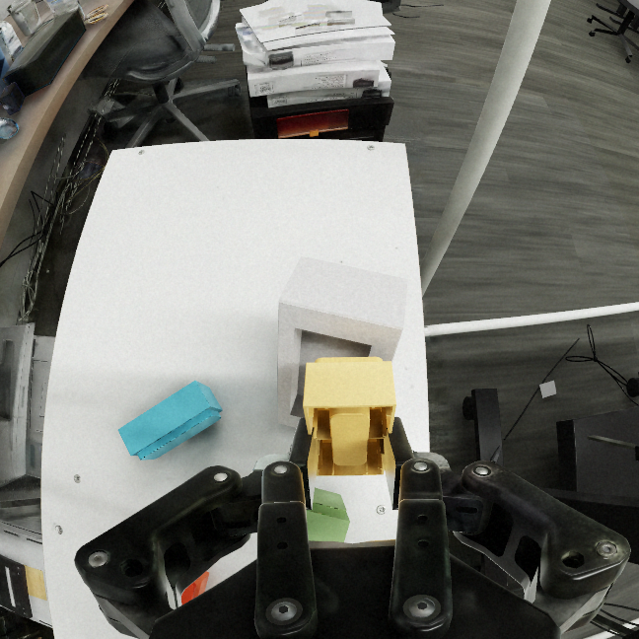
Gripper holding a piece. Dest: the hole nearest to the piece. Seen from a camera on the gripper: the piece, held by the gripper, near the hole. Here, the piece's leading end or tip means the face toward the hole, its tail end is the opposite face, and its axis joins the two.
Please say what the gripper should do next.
Swing the piece's tail end 11 degrees to the left, pivoting on its leading end. Twist it 8 degrees clockwise, as seen from its tail end. Shift the piece 11.6 mm to the left and 2.9 mm away from the viewer. Then push it straight in.
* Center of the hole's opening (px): x=325, y=385
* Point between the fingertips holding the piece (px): x=349, y=436
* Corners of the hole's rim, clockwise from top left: x=294, y=327, x=373, y=345, x=350, y=429, x=289, y=414
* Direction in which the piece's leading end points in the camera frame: [0.00, -0.66, 0.75]
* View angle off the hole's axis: 53 degrees
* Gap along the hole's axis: 6.2 mm
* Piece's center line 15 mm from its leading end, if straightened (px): x=342, y=426
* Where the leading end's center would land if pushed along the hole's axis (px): x=351, y=388
